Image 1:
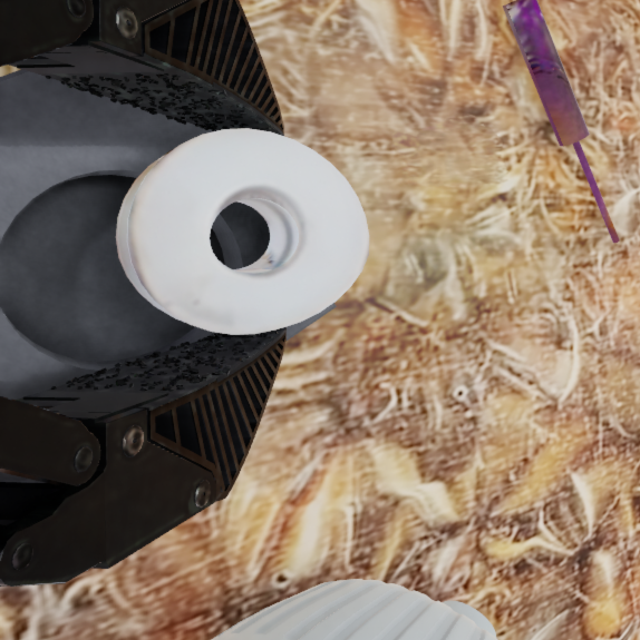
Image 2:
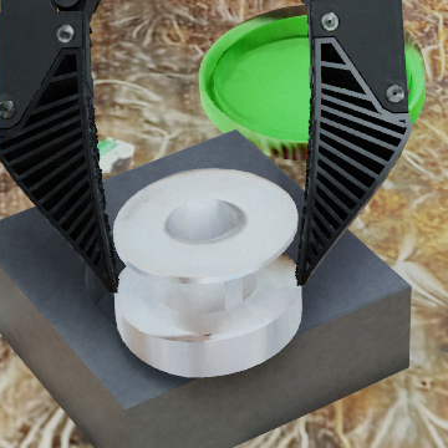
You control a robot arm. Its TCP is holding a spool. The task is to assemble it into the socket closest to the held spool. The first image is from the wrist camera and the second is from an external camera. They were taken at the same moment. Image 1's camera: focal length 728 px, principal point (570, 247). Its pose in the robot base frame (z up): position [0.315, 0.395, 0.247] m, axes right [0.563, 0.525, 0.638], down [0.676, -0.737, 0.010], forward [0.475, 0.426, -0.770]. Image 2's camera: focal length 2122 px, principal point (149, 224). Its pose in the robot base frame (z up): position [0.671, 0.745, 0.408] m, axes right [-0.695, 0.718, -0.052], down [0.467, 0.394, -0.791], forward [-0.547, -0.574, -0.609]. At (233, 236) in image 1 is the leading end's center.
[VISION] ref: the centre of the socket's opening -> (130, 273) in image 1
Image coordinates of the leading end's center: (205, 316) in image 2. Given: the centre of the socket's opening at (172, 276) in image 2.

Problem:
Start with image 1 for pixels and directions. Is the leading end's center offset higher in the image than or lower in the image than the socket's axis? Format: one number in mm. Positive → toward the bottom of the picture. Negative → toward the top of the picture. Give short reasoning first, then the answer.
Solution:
Leading end at (233, 236), socket at (130, 273)
Gap along the axis ≈ 4.8 mm
Pushed straight in, it lands at (228, 236)
Its miss has a component of 35.3 px toward the top of the picture
Scale that way ≈ 3.72 px/mm
Offset = 35.3 / 3.72 = 9.5 mm
Answer: -9.5
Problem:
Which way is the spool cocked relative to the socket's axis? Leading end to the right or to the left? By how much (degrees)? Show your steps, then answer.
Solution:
Leading end at (233, 236)
30 mm back along its center line: (259, 236)
If it were straight, that would be at (268, 236)
The difference has a component of 9.0 px to the left
At about 4.32 px/mm, that's 9.0 / 4.32 = 2.1 mm
Its tail end leans asin(2.1 / 30) = 4° that way, so its leading end points to the right
Answer: right, 4°
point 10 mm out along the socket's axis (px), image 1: (137, 275)
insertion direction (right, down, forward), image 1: [-0.64, -0.01, 0.77]
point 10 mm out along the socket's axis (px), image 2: (170, 248)
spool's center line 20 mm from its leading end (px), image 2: (202, 255)
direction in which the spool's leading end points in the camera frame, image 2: [0.05, 0.83, 0.55]
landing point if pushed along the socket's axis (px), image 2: (205, 329)
